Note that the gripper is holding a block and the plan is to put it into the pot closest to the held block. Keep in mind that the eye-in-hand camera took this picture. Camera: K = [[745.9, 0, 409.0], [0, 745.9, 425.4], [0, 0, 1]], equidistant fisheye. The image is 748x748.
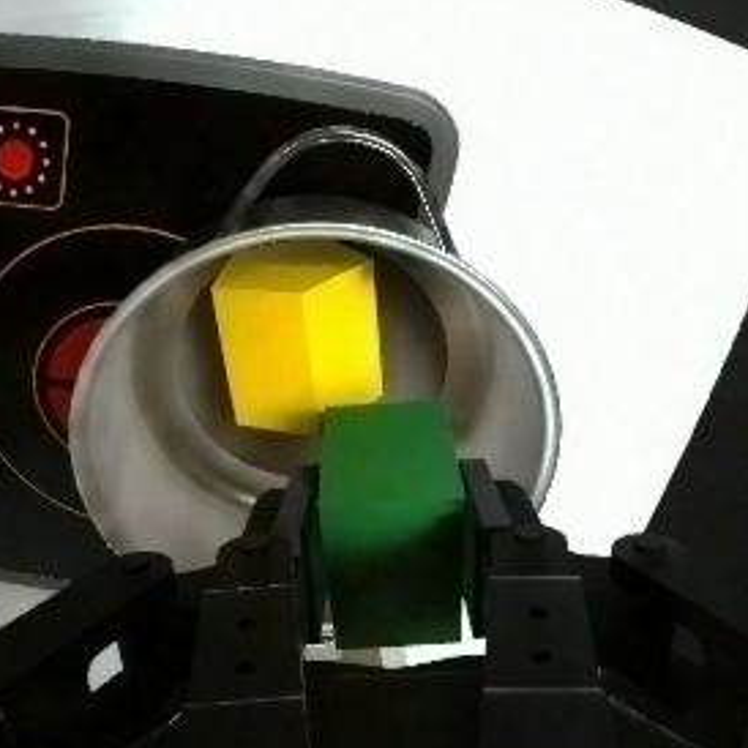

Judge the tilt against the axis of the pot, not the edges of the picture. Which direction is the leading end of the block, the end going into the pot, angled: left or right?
right

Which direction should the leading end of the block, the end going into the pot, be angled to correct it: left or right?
left

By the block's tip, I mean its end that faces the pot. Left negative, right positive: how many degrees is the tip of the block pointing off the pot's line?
4°

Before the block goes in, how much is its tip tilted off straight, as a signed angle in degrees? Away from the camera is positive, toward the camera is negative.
+3°

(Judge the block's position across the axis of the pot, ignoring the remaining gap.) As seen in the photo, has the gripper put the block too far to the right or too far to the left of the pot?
It has put it too far to the right.

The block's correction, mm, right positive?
-16.8 mm
